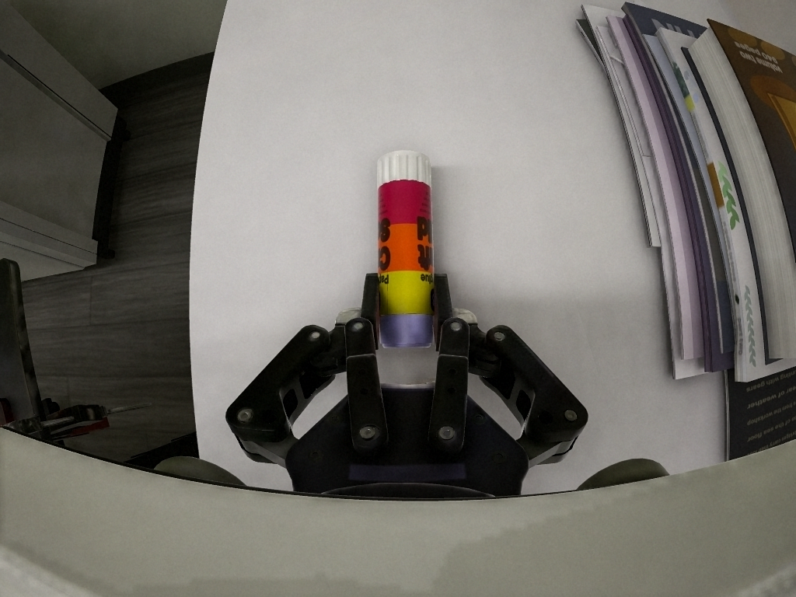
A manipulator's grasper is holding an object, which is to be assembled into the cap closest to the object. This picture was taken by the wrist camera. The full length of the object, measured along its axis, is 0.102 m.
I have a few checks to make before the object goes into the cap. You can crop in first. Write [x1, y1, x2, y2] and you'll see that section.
[250, 140, 540, 430]
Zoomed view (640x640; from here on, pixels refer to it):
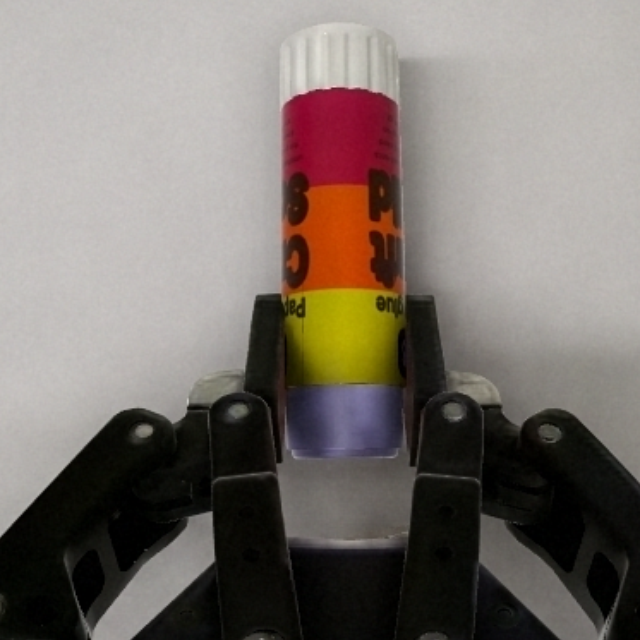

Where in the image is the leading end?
[345, 457]

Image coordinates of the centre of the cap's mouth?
[376, 534]

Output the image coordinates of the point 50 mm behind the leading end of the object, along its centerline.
[342, 245]

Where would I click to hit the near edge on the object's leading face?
[344, 458]

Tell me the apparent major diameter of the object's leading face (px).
106 px

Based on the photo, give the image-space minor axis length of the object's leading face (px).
1 px

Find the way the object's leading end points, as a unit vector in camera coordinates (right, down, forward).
[0.01, 0.99, -0.12]

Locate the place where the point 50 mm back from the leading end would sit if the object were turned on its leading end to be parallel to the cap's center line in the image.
[303, 250]

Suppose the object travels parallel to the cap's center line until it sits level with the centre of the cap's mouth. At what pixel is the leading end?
[362, 541]

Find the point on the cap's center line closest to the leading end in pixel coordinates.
[360, 455]

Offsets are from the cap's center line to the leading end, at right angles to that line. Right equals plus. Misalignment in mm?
-3.7 mm

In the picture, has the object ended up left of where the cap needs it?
Yes

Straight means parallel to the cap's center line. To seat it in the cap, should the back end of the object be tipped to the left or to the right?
left

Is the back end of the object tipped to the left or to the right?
right

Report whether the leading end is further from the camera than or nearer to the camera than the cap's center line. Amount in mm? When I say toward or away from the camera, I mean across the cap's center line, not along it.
Can't tell exactly from this view: probably between 28.0 mm nearer and 4.0 mm nearer. A closer look or another angle would help.
